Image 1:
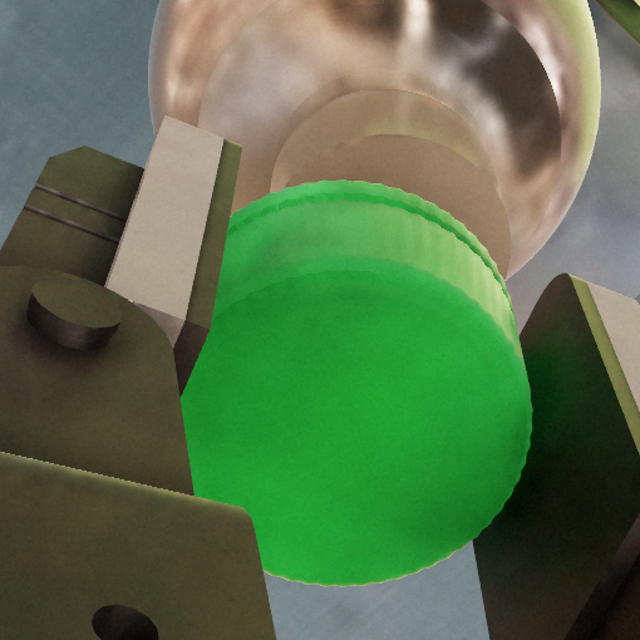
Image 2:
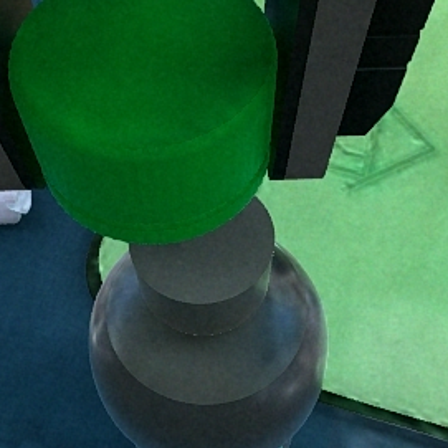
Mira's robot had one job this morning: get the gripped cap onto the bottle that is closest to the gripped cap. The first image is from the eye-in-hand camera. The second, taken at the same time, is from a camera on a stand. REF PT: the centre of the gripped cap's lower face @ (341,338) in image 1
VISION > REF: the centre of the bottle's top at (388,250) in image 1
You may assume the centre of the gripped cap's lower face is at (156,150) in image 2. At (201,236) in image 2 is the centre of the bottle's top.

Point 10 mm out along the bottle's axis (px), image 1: (392,292)
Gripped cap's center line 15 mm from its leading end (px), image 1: (344,423)
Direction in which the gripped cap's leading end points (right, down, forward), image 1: [-0.05, -0.43, 0.90]
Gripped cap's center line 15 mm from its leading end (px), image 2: (143,61)
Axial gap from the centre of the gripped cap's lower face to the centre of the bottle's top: 23.5 mm
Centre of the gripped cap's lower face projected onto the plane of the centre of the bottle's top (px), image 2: (170,238)
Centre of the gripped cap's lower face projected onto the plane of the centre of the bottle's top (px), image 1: (340,234)
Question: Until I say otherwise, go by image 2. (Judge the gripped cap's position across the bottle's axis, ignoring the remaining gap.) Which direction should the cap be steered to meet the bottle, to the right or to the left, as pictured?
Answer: It should be steered to the right.
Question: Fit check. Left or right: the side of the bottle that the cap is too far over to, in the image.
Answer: Left
